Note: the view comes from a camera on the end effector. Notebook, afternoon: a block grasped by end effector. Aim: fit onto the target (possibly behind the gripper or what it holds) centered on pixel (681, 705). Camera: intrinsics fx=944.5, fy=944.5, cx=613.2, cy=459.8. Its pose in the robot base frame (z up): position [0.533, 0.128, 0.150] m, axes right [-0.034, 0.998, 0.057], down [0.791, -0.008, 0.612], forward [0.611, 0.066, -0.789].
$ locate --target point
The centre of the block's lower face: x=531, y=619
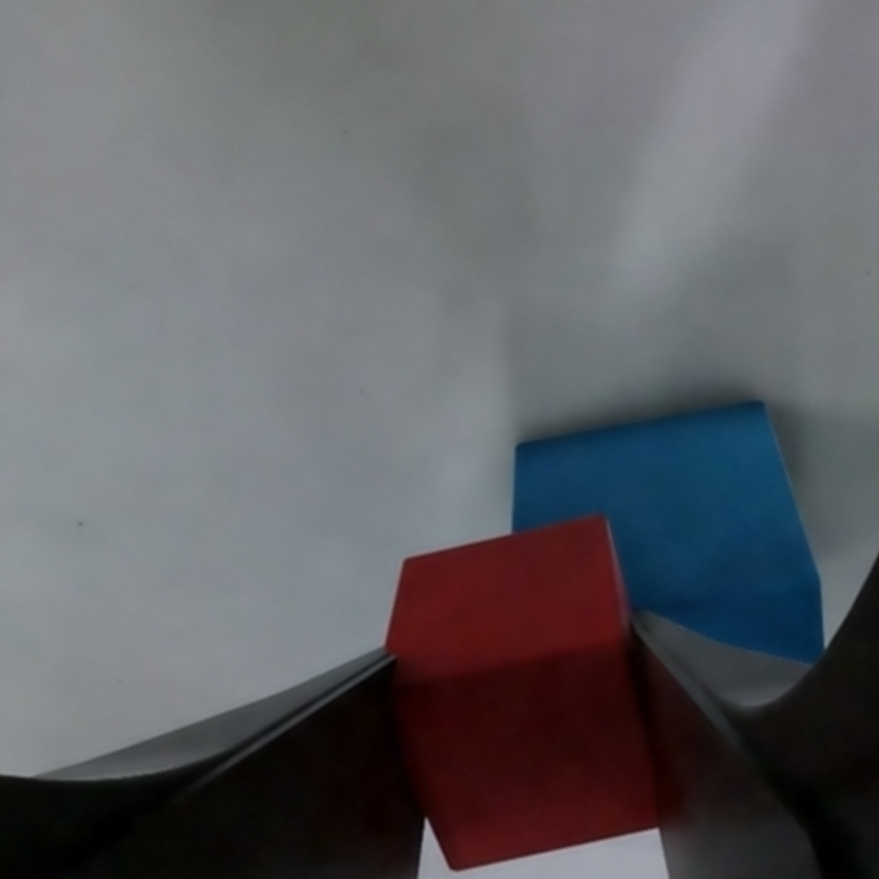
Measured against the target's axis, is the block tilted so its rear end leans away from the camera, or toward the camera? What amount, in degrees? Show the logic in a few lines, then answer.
If it were straight, the block would be seen about 47° from end-on
It's seen about 36° from end-on
Its rear end leans 47 - 36 = 11° toward the camera, so its leading end points away from the camera
=> toward, 11°
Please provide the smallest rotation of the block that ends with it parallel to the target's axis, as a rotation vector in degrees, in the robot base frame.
[1, 11, 0]
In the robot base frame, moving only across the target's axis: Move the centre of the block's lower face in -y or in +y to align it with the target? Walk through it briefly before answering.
Move right ≈ 22.4 mm, along [-0.08, 1.00, 0.00]
Move away from the camera ≈ 31.3 mm, along [1.00, 0.08, 0.00]
y: 22.4 × 1.0 + 31.3 × 0.08 = 24.9 mm
=> +y
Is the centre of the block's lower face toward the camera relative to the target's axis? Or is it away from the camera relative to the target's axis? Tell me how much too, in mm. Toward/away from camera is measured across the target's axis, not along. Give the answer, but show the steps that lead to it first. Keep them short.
Leading end at x=531, y=619, target at x=681, y=705
Gap along the axis ≈ 7.0 mm
Pushed straight on, it lands at x=531, y=584
Its miss has a component of 130.9 px toward the camera
Scale that way ≈ 4.18 px/mm
Offset = 130.9 / 4.18 = 31.3 mm
=> toward, 31.3 mm
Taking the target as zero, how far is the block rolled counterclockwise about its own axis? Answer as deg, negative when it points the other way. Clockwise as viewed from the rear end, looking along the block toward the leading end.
2
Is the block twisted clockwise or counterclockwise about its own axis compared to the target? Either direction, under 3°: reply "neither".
neither
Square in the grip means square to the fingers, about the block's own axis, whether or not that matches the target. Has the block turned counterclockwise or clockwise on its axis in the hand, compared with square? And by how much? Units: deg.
counterclockwise, 9°
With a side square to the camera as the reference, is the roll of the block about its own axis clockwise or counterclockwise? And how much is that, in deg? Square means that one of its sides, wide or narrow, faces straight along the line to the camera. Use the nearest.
counterclockwise, 15°
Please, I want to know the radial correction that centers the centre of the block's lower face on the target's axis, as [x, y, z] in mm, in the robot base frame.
[29.4, 24.8, 0.0]
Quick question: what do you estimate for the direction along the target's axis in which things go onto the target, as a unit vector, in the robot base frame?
[0.00, 0.00, -1.00]
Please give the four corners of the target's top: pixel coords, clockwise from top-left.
x=502, y=632, x=822, y=579, x=833, y=766, x=567, y=807
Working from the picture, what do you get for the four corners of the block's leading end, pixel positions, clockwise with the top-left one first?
x=401, y=556, x=605, y=509, x=649, y=676, x=464, y=717
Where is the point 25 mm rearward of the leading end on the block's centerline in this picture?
x=529, y=745
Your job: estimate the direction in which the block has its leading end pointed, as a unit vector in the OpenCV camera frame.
[-0.07, -0.45, 0.89]
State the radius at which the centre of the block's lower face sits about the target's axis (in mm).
38.5 mm
